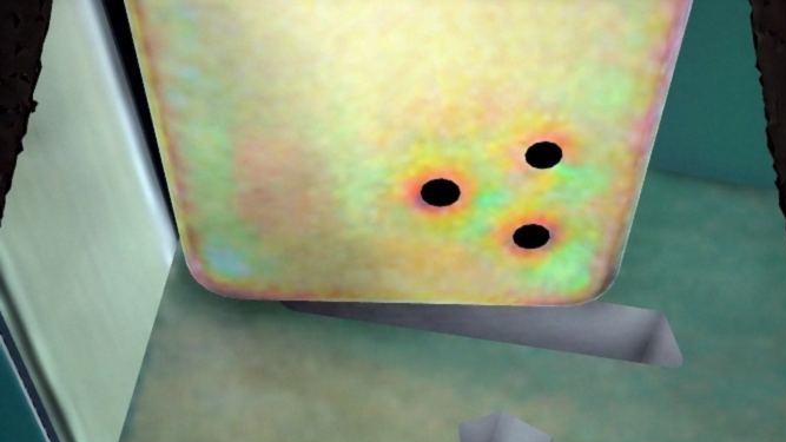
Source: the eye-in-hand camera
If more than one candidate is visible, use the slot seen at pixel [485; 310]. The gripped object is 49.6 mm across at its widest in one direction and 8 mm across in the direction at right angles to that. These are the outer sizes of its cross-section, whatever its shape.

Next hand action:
Swing the gripped object's back end 8° right and 18° farther from the camera, pivoting on its leading end. Shift the gripped object 11 mm right and 10 mm farther from the camera. Then guide it straight in.

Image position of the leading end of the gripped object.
(404, 283)

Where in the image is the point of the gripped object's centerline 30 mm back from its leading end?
(407, 87)

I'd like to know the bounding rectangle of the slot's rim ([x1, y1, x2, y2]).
[276, 250, 688, 370]

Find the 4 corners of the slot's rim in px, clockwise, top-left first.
(284, 250), (663, 311), (688, 370), (276, 308)

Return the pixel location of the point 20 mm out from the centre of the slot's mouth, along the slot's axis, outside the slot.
(527, 181)

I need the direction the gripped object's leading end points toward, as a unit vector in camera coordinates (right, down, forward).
[-0.05, 0.66, 0.75]

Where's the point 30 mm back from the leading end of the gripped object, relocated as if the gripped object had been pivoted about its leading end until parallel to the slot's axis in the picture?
(465, 53)

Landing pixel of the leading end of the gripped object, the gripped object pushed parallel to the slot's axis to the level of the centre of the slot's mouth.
(392, 329)
